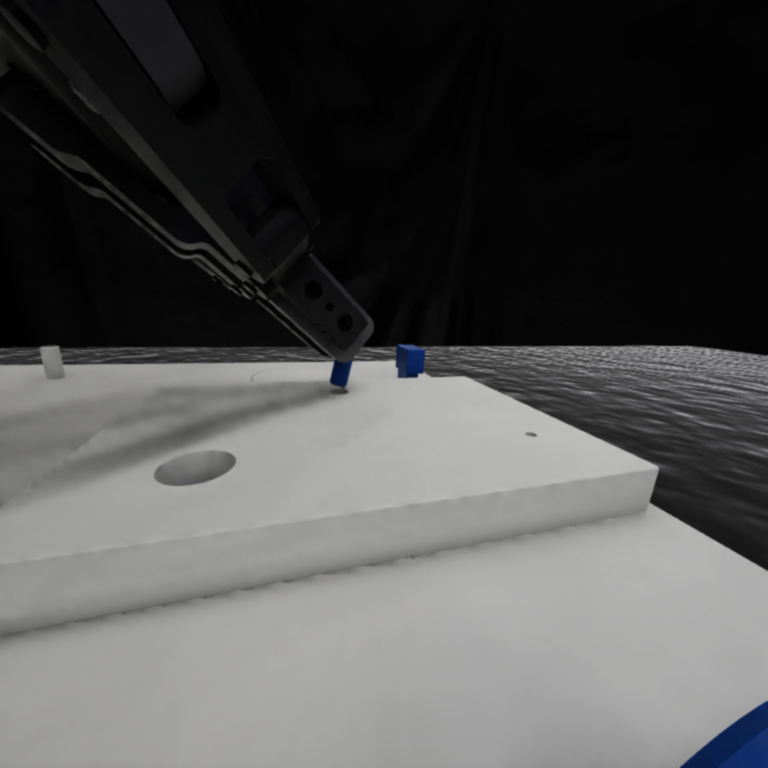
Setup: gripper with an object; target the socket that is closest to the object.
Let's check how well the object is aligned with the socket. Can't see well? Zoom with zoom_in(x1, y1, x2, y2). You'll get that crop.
zoom_in(280, 330, 380, 430)
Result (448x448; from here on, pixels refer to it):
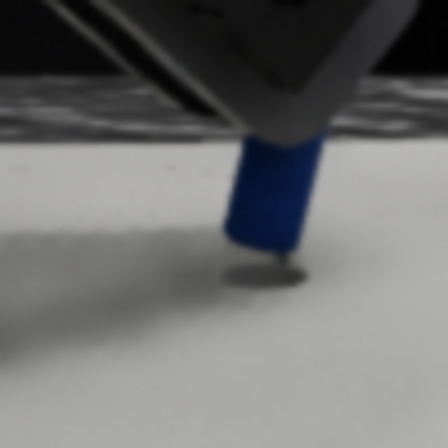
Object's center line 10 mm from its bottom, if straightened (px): (260, 144)
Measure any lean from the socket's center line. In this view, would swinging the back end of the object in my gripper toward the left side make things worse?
No
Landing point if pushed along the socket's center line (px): (259, 264)
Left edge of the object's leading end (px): (221, 233)
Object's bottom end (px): (259, 242)
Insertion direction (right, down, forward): [-0.05, 0.97, 0.26]
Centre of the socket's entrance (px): (261, 274)
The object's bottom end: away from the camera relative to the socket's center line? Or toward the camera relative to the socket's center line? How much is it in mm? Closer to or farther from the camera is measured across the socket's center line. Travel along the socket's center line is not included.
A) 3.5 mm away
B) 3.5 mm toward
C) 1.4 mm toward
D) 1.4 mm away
A
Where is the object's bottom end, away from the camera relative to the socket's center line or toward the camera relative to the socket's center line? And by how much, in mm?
Away, 3.5 mm
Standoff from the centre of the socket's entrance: 2.3 mm
